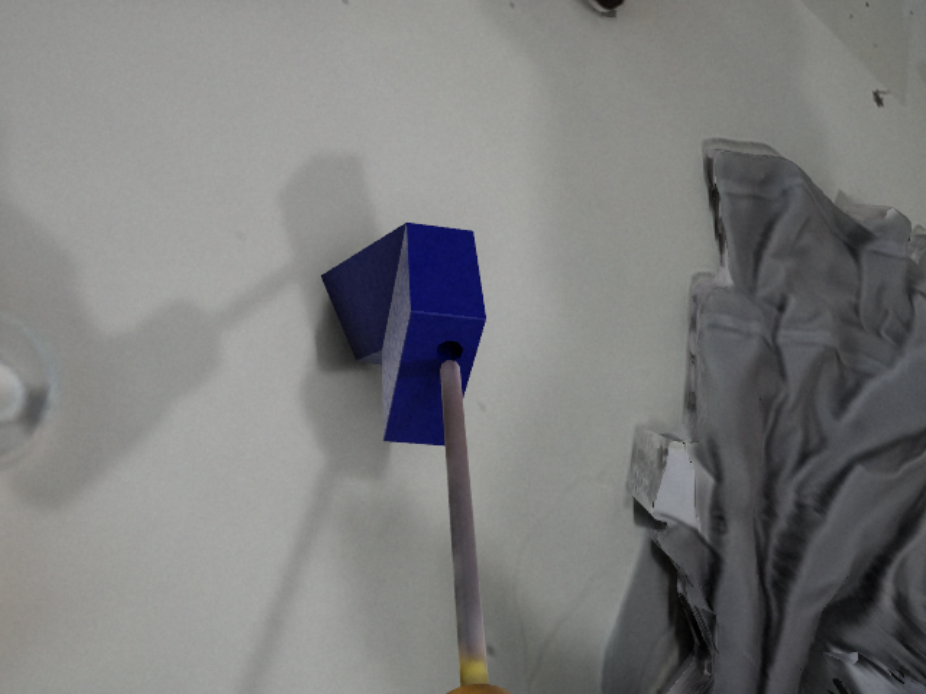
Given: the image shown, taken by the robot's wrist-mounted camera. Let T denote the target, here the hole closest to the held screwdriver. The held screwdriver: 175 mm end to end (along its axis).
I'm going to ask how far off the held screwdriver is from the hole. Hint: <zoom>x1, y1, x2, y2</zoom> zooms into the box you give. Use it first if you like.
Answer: <zoom>370, 300, 550, 480</zoom>
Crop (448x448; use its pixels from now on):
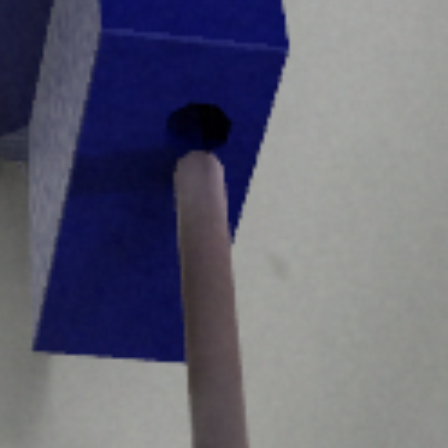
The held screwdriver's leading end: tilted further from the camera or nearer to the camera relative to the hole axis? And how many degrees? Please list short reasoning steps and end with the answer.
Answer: Leading end at (198, 170)
30 mm back along its center line: (213, 387)
If it were straight, that would be at (221, 412)
The difference has a component of 23.9 px nearer to the camera
At about 7.59 px/mm, that's 23.9 / 7.59 = 3.1 mm
Its back end leans asin(3.1 / 30) = 6° that way, so its leading end points further from the camera
So: 6° further
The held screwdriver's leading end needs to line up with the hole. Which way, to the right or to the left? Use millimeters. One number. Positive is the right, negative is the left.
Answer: 0.3
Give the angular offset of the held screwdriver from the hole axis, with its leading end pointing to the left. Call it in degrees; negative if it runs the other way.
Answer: -1
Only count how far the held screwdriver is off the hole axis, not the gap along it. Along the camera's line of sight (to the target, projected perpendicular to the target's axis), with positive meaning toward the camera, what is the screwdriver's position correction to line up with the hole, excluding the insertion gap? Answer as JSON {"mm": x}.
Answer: {"mm": 3.2}
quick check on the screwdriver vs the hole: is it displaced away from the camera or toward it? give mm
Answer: away from the camera, 3.2 mm
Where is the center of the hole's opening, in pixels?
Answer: (197, 129)
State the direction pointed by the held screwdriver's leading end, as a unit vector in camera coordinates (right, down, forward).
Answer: [-0.05, -0.59, 0.80]
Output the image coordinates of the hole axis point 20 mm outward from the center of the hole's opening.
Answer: (212, 281)
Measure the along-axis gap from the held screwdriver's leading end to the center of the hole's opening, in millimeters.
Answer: 2.4
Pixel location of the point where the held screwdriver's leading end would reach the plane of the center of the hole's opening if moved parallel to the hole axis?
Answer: (197, 153)
